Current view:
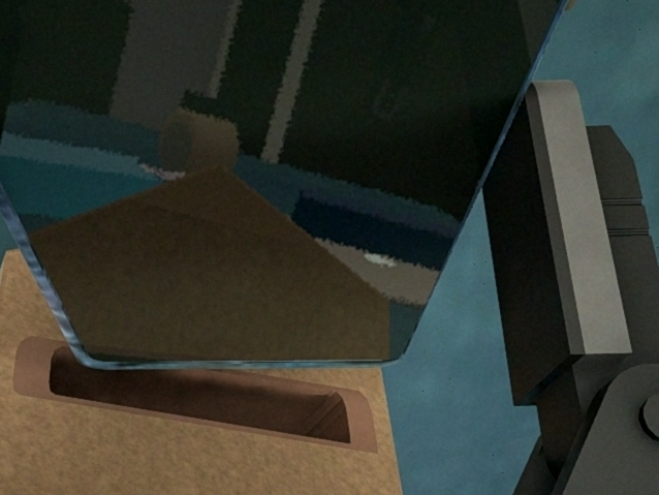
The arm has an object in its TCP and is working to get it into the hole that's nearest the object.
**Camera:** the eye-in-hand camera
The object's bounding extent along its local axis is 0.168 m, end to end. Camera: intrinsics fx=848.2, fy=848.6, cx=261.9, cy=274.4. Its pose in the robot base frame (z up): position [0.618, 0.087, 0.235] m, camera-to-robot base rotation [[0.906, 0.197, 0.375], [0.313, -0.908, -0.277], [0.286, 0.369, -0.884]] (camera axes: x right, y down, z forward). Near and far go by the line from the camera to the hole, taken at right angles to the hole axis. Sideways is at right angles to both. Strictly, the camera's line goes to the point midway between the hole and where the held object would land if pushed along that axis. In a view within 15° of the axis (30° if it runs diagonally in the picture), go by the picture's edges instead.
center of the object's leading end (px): (239, 353)
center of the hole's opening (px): (209, 393)
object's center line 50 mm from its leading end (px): (237, 247)
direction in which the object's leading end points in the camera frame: [-0.02, 0.45, 0.89]
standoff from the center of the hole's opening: 18.3 mm
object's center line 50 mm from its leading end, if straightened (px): (346, 211)
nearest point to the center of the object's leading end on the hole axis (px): (239, 353)
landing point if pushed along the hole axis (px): (209, 392)
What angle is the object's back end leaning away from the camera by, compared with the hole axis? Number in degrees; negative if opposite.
-23.7
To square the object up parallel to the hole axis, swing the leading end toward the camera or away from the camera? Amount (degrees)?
toward, 23.7°
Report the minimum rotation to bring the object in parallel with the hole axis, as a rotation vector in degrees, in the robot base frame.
[-12, 13, -21]
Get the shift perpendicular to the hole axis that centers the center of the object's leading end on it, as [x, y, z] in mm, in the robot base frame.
[0.0, -0.1, 0.1]
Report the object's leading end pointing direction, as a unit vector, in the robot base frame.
[0.41, -0.66, -0.63]
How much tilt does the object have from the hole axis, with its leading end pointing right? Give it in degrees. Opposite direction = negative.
13.2
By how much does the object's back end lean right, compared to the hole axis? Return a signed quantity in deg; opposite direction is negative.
-13.2
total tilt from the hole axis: 27.0°
